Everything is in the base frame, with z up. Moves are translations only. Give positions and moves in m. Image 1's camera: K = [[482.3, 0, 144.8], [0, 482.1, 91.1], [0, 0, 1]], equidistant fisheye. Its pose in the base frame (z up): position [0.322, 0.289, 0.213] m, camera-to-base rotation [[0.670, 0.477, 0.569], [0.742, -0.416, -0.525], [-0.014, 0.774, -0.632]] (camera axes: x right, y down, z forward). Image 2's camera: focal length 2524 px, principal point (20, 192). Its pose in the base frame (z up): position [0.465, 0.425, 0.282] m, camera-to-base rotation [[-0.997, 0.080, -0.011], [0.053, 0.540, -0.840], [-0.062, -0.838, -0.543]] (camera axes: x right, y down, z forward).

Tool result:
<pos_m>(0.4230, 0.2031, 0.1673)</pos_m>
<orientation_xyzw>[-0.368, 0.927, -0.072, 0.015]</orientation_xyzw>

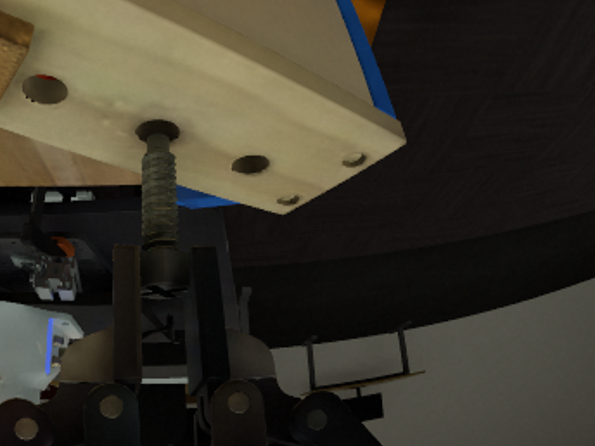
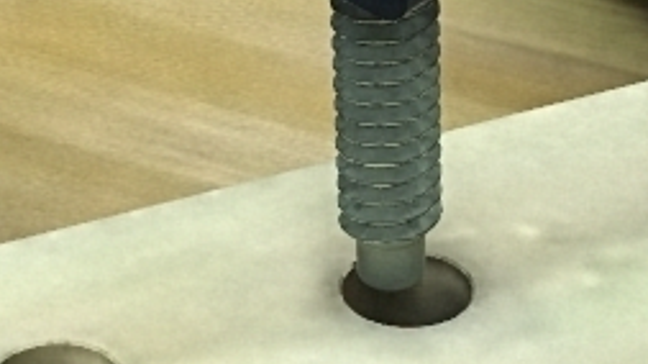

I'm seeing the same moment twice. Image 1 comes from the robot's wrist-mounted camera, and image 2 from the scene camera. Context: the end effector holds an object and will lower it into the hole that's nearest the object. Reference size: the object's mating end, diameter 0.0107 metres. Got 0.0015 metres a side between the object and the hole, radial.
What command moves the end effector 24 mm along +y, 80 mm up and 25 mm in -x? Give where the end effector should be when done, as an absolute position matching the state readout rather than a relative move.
(0.3980, 0.2271, 0.2473)
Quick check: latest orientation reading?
[-0.368, 0.927, -0.072, 0.015]
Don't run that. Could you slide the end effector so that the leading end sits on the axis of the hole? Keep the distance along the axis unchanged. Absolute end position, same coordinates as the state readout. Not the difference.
(0.4216, 0.2044, 0.1673)
